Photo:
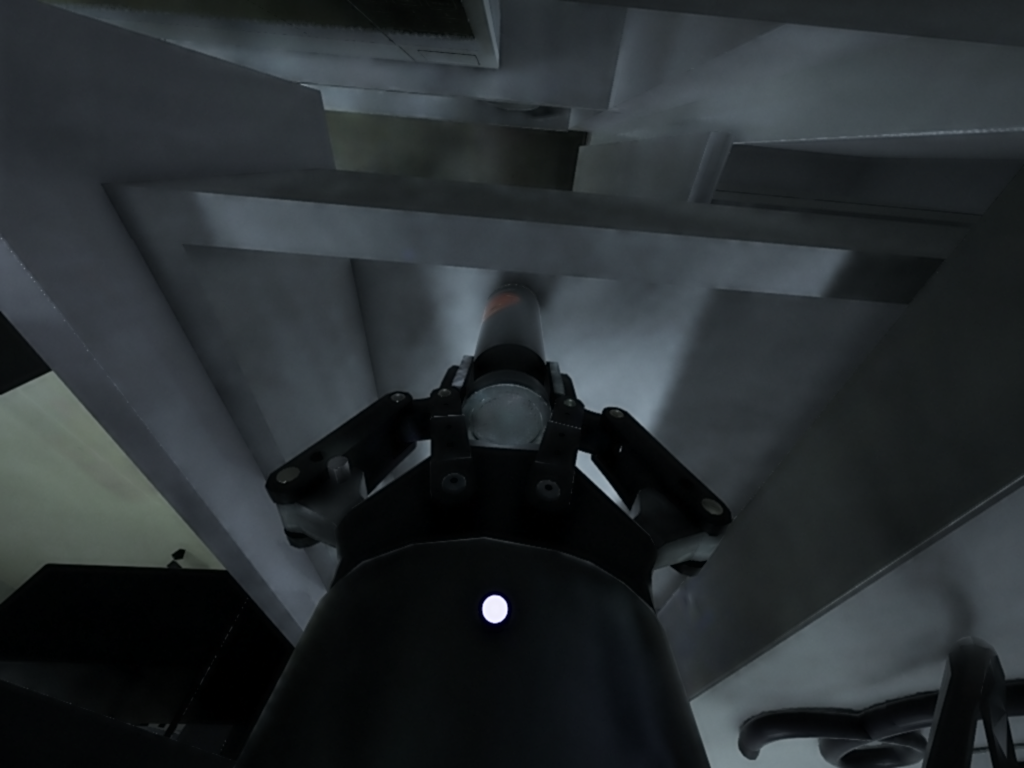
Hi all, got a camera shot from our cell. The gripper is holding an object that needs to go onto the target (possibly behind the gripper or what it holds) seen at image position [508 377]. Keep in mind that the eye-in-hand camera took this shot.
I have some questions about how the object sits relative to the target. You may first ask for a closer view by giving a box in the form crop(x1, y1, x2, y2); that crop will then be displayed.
crop(400, 290, 570, 460)
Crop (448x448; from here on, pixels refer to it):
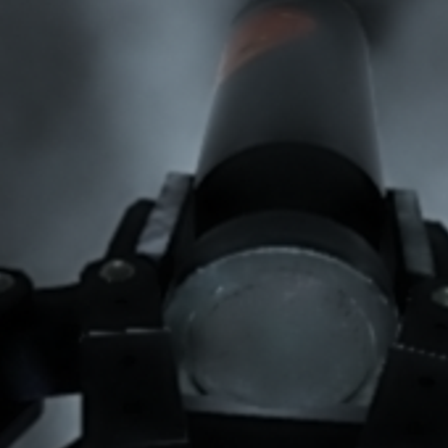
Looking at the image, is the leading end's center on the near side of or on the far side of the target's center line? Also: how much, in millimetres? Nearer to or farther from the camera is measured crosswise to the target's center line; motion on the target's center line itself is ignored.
far side, 2.1 mm
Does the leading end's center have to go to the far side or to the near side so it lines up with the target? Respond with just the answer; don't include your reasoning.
near side
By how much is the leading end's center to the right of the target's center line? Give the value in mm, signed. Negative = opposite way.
-0.5
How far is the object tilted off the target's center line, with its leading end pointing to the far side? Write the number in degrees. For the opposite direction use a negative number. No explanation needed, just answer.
4
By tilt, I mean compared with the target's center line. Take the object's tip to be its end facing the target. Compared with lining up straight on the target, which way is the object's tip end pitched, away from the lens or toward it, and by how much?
Away from the lens, 4°
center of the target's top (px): (287, 230)
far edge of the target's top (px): (283, 310)
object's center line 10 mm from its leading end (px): (279, 343)
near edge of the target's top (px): (290, 139)
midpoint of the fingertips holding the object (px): (287, 216)
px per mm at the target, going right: 5.0
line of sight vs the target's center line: 34°
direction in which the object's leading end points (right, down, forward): [0.01, -0.52, 0.85]
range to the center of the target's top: 17.1 cm
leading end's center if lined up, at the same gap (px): (284, 299)
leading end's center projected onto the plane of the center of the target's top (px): (284, 239)
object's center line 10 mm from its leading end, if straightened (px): (279, 346)
